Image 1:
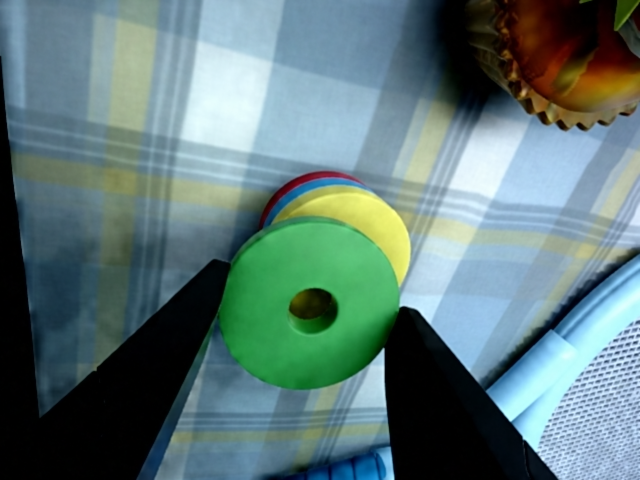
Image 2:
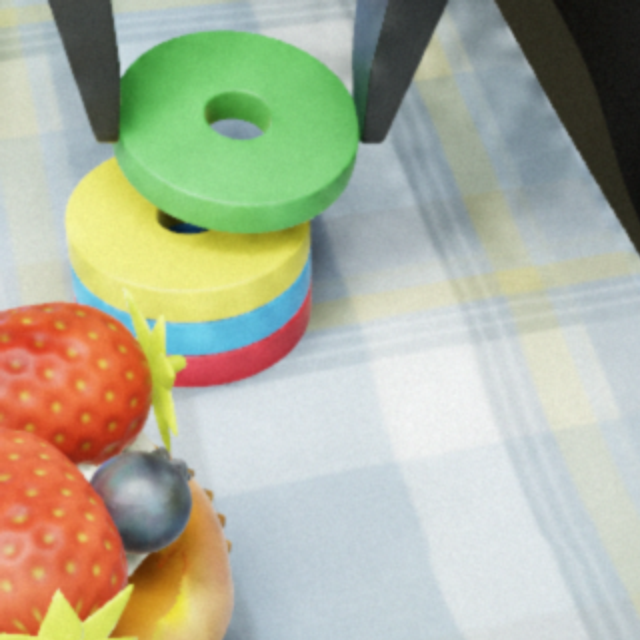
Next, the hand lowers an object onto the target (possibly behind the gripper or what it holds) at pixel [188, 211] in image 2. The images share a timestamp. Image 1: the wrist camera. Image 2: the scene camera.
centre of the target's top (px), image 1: (339, 266)
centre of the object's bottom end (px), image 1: (308, 298)
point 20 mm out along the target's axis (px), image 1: (361, 307)
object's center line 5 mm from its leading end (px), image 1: (311, 306)
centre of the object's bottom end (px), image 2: (235, 144)
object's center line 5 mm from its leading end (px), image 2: (237, 125)
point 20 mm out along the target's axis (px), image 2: (183, 124)
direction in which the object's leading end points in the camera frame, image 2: [-0.24, 0.59, 0.77]
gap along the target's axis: 10.1 mm
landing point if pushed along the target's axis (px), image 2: (236, 187)
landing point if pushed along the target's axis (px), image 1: (302, 277)

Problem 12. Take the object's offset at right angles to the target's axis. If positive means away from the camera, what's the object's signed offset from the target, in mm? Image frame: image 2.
+6.9 mm

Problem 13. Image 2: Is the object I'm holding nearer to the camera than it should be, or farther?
It's farther than it should be.

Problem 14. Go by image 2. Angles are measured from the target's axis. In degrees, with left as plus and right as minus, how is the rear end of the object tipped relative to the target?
-6°

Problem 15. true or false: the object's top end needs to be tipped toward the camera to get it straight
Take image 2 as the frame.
false

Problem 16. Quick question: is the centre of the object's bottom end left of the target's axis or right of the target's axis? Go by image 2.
right

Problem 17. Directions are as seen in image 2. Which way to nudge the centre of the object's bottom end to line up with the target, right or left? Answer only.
left

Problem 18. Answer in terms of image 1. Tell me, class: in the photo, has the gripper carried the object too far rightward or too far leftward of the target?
It has carried it too far leftward.

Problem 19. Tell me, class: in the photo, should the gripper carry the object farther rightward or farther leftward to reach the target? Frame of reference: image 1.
It should carry it farther rightward.

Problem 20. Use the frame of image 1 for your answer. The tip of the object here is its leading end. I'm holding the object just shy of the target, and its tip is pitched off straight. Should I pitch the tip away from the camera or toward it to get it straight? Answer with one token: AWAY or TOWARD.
TOWARD

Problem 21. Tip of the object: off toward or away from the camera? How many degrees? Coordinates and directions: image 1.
Away, 11°
